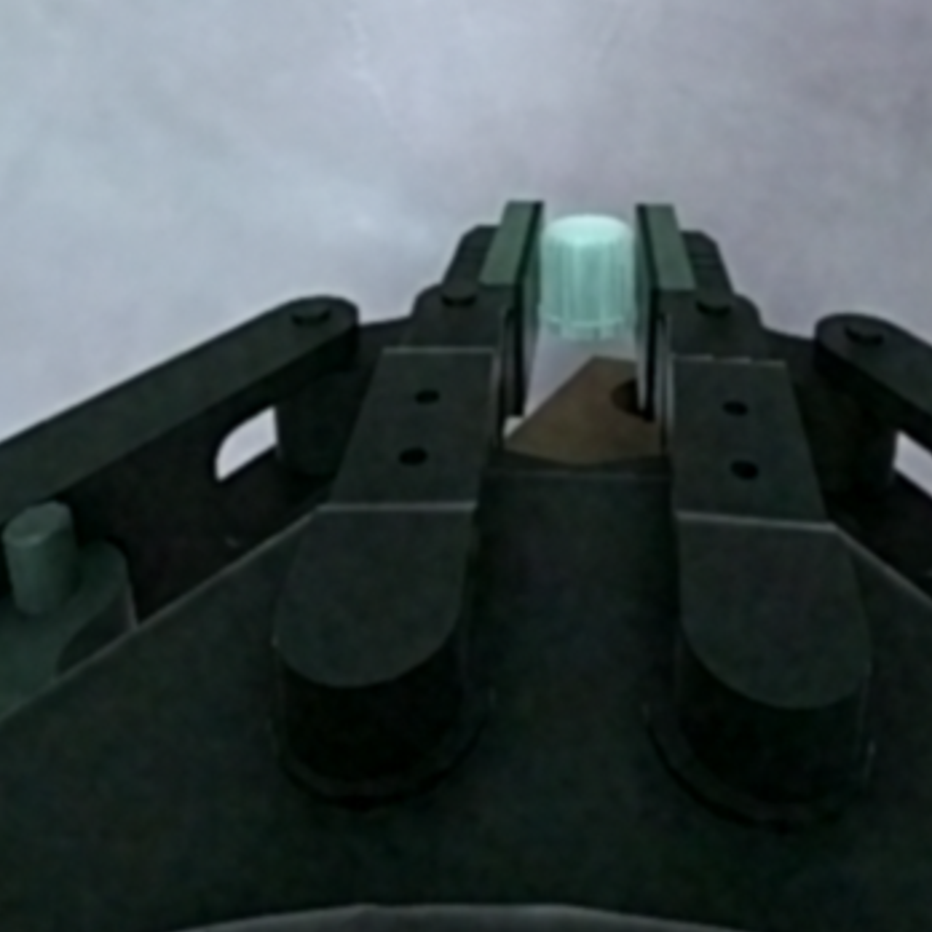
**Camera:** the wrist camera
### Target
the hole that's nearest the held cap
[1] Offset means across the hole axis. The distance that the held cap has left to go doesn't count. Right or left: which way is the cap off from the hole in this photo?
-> It's off to the left.

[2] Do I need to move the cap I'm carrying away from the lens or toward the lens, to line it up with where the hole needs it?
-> I need to move it away from the lens.

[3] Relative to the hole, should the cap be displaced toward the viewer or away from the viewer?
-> Away from the viewer

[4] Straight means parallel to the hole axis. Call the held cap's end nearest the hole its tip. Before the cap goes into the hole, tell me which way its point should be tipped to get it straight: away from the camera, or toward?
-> Toward

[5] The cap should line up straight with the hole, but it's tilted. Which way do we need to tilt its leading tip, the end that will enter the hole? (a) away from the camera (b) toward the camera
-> b

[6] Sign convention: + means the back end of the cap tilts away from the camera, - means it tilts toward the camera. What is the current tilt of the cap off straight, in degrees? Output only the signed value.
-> -4
